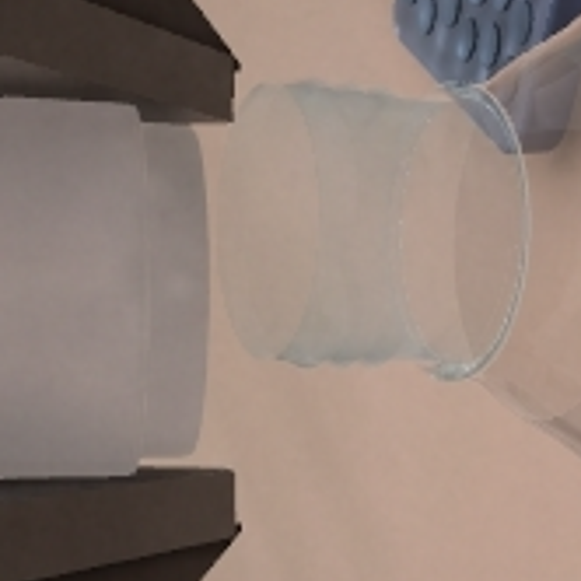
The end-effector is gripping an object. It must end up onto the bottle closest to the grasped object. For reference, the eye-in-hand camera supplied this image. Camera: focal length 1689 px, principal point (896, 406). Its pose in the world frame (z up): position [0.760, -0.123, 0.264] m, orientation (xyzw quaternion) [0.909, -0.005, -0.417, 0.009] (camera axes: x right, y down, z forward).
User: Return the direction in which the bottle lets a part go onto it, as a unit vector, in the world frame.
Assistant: [0.00, 0.00, -1.00]

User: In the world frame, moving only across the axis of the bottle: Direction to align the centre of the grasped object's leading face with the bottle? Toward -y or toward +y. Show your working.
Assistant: Move toward the bottom of the picture ≈ -6.5 mm, along [-0.08, -1.00, 0.00]
Move further from the camera ≈ 0.2 mm, along [-1.00, 0.08, 0.00]
y: -6.5 × -1.0 + 0.2 × 0.08 = 6.5 mm
Answer: +y

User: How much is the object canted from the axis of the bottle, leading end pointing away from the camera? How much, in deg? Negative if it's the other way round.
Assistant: -13

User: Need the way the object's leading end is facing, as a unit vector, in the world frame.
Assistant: [0.22, -0.02, -0.98]

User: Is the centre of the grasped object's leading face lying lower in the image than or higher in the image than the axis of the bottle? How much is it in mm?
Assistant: 6.5 mm lower
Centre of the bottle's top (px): (287, 223)
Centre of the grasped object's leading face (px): (191, 292)
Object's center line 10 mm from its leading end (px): (64, 288)
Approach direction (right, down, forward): [0.76, -0.02, 0.65]
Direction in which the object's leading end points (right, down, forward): [0.88, 0.00, 0.47]
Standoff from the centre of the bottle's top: 8.6 mm
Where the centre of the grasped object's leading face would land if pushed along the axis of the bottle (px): (287, 294)
